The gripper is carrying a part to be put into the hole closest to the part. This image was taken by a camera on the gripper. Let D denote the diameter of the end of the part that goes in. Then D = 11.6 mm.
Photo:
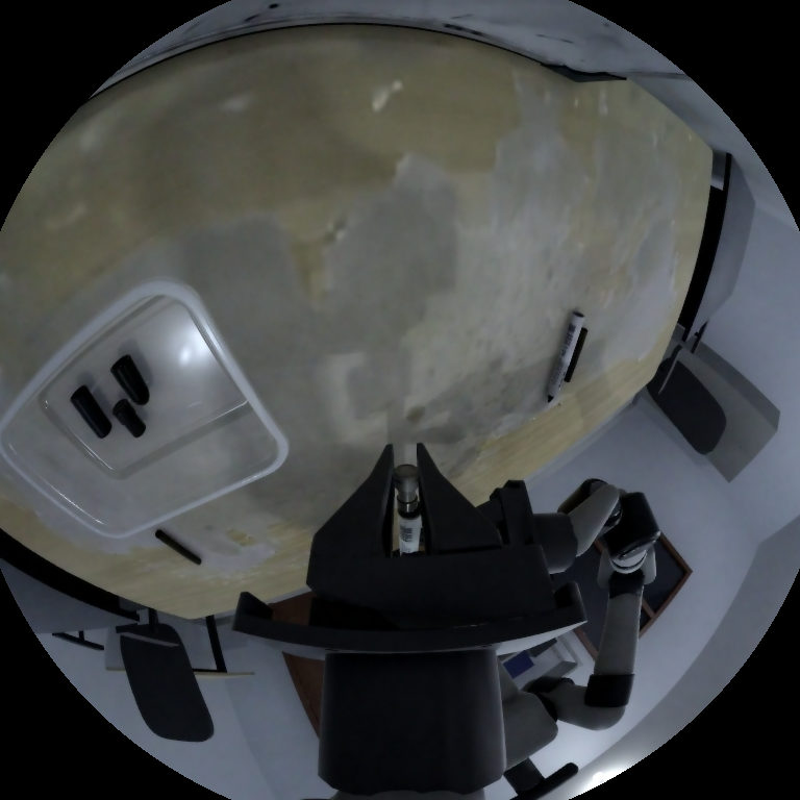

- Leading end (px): (407, 505)
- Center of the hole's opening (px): (409, 508)
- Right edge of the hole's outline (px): (420, 508)
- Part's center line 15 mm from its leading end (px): (406, 484)
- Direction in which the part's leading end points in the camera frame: [0.03, 0.93, 0.36]
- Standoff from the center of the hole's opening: 4.7 mm
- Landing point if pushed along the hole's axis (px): (407, 509)
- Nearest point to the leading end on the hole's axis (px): (410, 504)
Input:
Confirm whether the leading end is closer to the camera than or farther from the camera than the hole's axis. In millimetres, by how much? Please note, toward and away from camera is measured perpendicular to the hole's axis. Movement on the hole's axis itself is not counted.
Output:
0.4 mm closer
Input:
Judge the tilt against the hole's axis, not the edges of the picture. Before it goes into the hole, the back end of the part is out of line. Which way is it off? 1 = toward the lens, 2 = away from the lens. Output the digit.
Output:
2
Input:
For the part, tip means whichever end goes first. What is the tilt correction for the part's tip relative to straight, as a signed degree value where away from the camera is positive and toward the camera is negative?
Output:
+21°
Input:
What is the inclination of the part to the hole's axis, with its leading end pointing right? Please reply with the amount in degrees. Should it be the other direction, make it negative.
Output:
2
